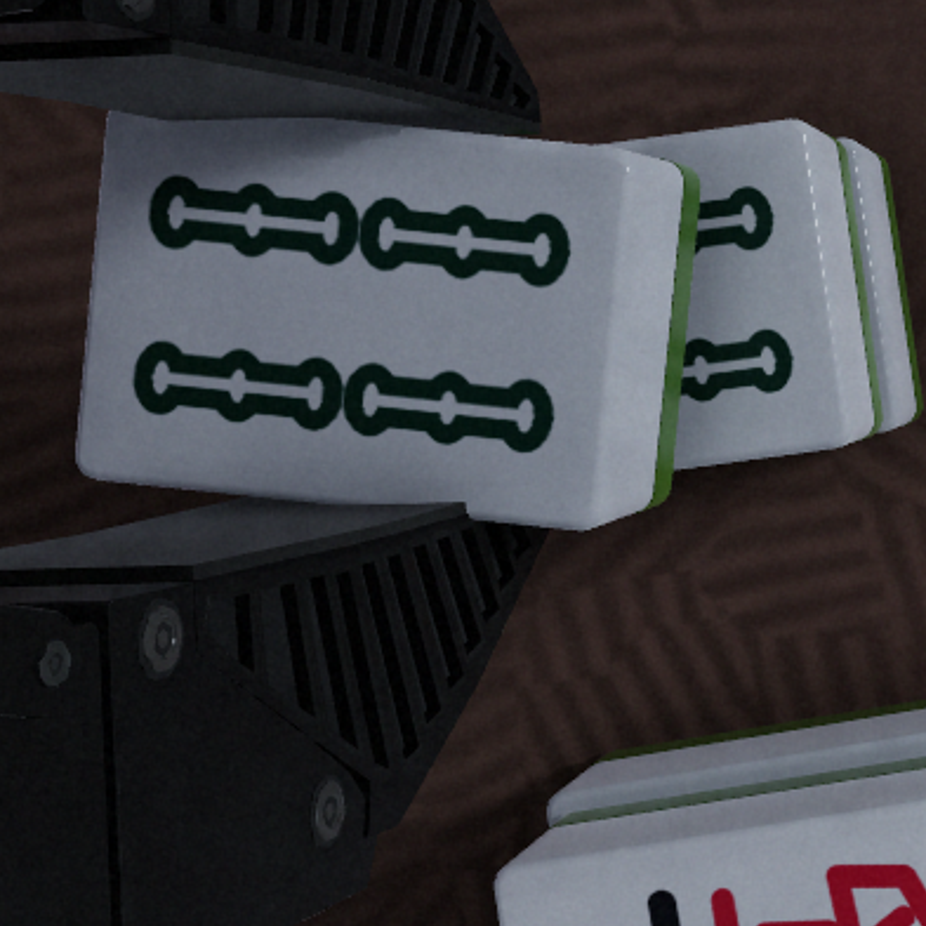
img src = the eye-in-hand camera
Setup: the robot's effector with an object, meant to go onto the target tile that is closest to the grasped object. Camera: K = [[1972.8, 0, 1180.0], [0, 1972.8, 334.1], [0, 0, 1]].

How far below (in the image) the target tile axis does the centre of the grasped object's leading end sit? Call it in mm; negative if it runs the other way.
+0.5
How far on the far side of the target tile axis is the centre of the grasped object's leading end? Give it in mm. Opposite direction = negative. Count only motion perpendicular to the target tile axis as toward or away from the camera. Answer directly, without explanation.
+14.3
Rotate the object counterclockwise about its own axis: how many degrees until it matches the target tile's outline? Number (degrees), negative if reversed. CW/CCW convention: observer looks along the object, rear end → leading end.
+14
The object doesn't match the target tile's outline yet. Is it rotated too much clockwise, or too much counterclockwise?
It's rotated too much clockwise.
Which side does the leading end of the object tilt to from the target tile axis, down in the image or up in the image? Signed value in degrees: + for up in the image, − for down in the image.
+1
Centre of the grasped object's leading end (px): (453, 313)
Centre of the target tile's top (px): (600, 311)
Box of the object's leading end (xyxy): [202, 118, 706, 508]
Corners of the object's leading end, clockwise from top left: (235, 118), (706, 167), (672, 508), (202, 458)
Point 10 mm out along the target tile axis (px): (571, 311)
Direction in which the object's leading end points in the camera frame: [0.01, -0.02, 1.00]
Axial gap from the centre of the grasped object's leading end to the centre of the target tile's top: 3.4 mm
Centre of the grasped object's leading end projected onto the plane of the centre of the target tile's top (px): (465, 313)
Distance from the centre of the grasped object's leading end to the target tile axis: 14.3 mm
